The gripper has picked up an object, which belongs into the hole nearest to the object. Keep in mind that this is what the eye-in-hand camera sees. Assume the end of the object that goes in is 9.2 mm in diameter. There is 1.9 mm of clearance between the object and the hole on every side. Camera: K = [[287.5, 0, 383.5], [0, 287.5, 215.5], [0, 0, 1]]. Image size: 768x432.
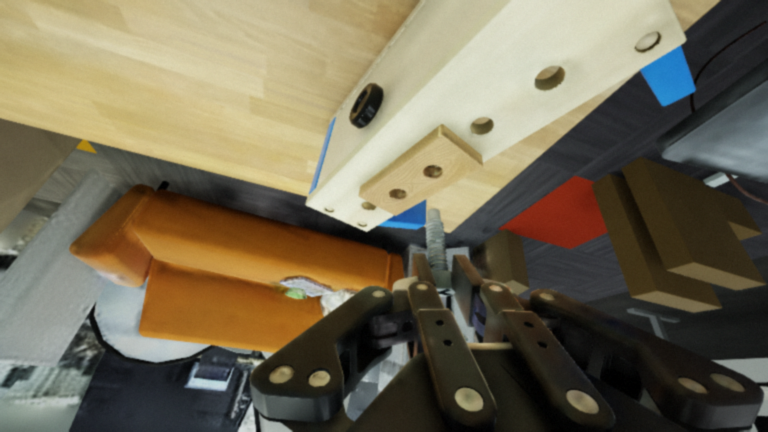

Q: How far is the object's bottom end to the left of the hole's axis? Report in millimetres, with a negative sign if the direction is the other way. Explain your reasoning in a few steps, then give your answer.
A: Leading end at (433, 211), hole at (432, 172)
Gap along the axis ≈ 28.6 mm
Pushed straight in, it lands at (433, 176)
Its miss has a component of 1.0 px to the right
Scale that way ≈ 1.48 px/mm
Offset = 1.0 / 1.48 = 0.7 mm
=> -0.7
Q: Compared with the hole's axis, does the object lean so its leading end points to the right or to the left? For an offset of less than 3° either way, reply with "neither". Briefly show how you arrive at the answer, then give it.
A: Leading end at (433, 211)
50 mm back along its center line: (439, 288)
If it were straight, that would be at (432, 287)
The difference has a component of 7.5 px to the right
At about 1.85 px/mm, that's 7.5 / 1.85 = 4.1 mm
Its tail end leans asin(4.1 / 50) = 5° that way, so its leading end points to the left
=> Left
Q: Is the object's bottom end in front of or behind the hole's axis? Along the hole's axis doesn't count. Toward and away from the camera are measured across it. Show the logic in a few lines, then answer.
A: Leading end at (433, 211), hole at (432, 172)
Gap along the axis ≈ 28.6 mm
Pushed straight in, it lands at (433, 176)
Its miss has a component of 4.6 px away from the viewer
Scale that way ≈ 0.95 px/mm
Offset = 4.6 / 0.95 = 4.8 mm
=> Behind
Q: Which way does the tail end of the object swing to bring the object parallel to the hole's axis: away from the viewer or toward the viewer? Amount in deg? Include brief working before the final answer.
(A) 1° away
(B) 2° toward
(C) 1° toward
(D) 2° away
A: Leading end at (433, 211)
50 mm back along its center line: (439, 288)
If it were straight, that would be at (432, 287)
The difference has a component of 1.2 px away from the viewer
At about 0.59 px/mm, that's 1.2 / 0.59 = 2.0 mm
Its tail end leans asin(2.0 / 50) = 2° that way, so its leading end points toward the viewer
=> B
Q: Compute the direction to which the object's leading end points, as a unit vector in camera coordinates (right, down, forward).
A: [0.02, -0.87, 0.50]
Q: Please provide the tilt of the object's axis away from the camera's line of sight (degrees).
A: 59°
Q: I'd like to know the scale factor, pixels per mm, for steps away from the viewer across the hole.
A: 1.0
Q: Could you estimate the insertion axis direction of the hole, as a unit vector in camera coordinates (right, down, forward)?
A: [0.10, -0.85, 0.52]
